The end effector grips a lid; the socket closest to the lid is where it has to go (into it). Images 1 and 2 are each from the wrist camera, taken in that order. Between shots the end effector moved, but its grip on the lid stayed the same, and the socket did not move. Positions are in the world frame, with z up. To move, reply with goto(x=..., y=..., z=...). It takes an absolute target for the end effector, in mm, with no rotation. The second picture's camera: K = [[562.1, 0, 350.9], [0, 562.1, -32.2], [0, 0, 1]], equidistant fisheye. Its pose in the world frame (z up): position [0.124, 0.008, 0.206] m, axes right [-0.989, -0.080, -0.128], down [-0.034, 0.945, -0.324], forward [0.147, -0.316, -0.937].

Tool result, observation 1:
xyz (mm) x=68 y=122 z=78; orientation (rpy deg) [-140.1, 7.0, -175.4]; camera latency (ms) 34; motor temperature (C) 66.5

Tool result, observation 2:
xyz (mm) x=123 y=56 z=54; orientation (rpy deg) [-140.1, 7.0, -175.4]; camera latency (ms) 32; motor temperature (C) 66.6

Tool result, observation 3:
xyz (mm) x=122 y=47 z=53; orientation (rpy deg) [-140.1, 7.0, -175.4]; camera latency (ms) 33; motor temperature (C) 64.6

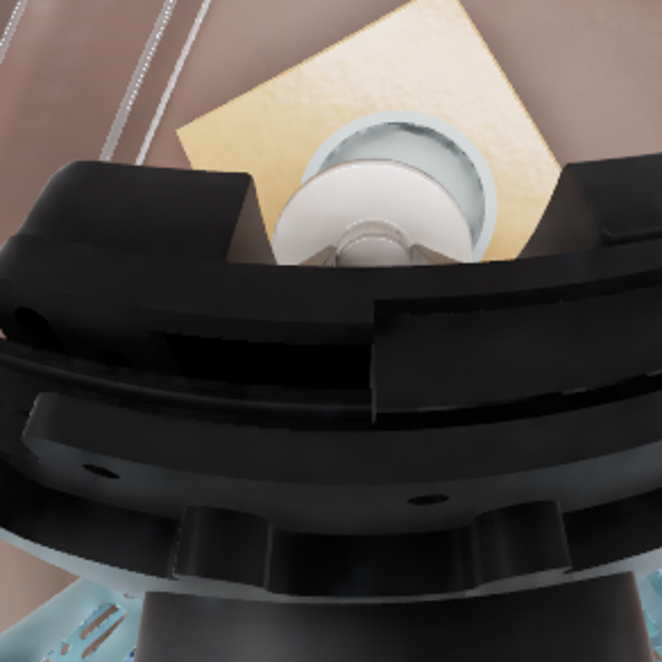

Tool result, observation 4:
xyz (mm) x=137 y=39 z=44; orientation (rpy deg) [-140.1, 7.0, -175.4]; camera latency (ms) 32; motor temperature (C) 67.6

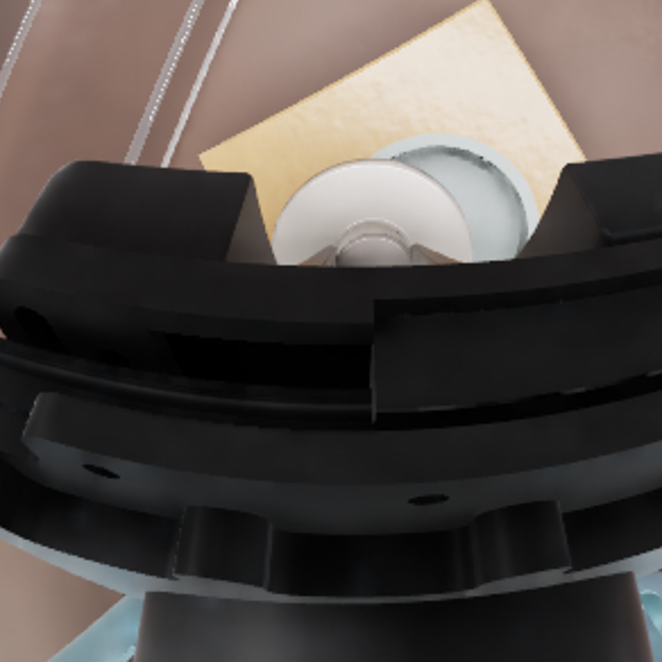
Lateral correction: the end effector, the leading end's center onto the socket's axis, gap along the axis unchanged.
goto(x=117, y=35, z=44)
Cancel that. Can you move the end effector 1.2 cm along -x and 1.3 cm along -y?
goto(x=125, y=26, z=44)
